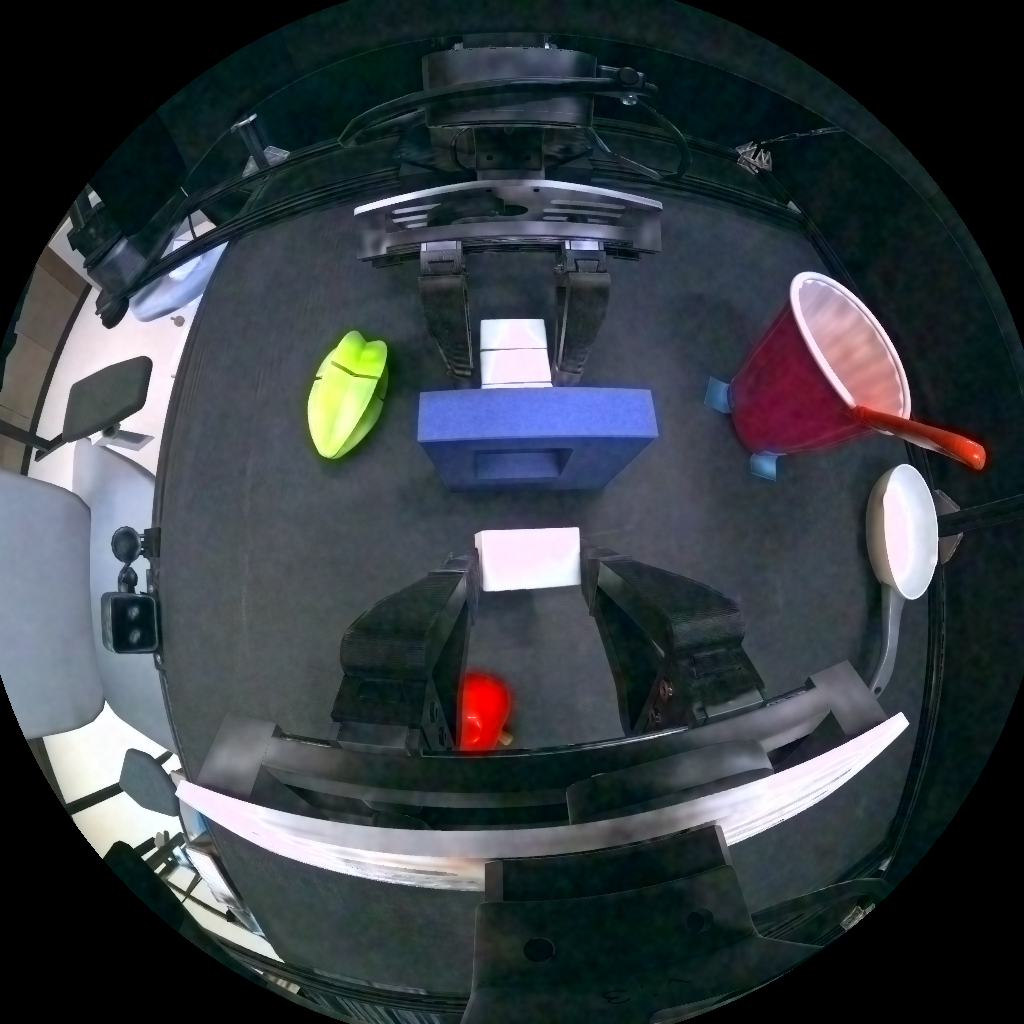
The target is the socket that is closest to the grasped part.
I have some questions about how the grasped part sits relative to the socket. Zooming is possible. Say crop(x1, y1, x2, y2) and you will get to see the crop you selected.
crop(430, 390, 660, 620)
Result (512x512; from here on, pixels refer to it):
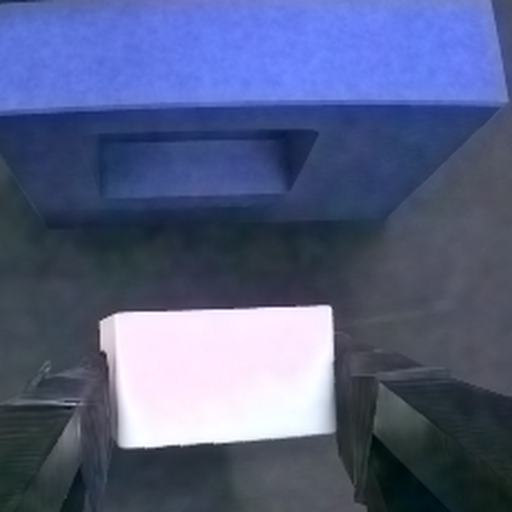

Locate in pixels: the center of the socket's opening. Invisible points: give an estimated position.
(198, 167)

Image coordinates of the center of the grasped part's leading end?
(206, 313)

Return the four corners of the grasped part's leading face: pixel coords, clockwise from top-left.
(98, 320), (113, 312), (337, 304), (275, 314)

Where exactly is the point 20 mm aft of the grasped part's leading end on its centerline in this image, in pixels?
(210, 423)

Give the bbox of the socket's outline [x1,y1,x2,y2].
[79, 128, 322, 199]

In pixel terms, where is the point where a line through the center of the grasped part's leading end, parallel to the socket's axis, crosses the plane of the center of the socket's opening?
(199, 153)

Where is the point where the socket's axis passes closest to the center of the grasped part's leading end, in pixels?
(204, 319)

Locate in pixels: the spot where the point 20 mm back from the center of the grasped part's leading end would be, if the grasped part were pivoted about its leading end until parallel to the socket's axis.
(210, 423)

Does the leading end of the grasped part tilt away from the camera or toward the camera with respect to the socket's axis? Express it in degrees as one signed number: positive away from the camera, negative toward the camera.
-5.0

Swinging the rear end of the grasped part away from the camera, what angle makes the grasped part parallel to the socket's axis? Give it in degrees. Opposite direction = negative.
-5.0

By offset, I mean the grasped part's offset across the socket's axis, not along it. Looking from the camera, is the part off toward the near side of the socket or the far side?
Near side

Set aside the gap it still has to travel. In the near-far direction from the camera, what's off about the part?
It's too near the camera.

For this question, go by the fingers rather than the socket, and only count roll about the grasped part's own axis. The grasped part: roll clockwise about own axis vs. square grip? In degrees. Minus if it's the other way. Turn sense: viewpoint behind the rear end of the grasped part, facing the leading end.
+8.5

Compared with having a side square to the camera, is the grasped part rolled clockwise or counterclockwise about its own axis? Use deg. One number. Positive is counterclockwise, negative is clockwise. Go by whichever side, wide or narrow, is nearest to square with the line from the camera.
-11.1

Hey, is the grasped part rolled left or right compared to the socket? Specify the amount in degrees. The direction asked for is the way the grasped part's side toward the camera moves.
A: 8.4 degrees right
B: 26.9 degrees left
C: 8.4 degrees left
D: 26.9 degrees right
A
